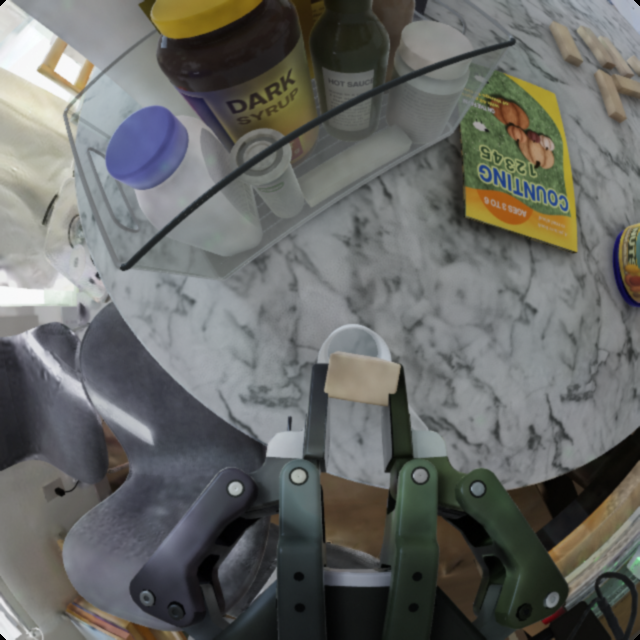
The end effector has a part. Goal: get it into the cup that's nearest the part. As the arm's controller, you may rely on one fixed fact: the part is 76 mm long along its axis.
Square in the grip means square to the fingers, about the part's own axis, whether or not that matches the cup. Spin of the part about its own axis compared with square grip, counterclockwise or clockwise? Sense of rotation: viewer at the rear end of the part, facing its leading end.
clockwise
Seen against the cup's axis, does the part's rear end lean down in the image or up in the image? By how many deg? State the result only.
up, 8°
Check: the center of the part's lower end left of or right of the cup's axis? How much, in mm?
right, 0.2 mm
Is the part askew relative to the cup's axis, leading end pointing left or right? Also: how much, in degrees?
0°
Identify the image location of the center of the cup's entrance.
(354, 363)
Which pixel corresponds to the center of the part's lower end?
(355, 367)
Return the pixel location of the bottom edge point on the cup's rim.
(354, 397)
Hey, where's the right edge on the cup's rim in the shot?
(389, 363)
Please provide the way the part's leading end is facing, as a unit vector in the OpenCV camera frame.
[0.08, 0.09, 0.99]
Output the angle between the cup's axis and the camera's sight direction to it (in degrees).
11°
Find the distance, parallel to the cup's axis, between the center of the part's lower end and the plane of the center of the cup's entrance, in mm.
Hard to tell from nearly end-on: about 0 to 17 mm. A side view would help.
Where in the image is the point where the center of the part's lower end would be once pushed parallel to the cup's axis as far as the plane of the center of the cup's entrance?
(354, 363)
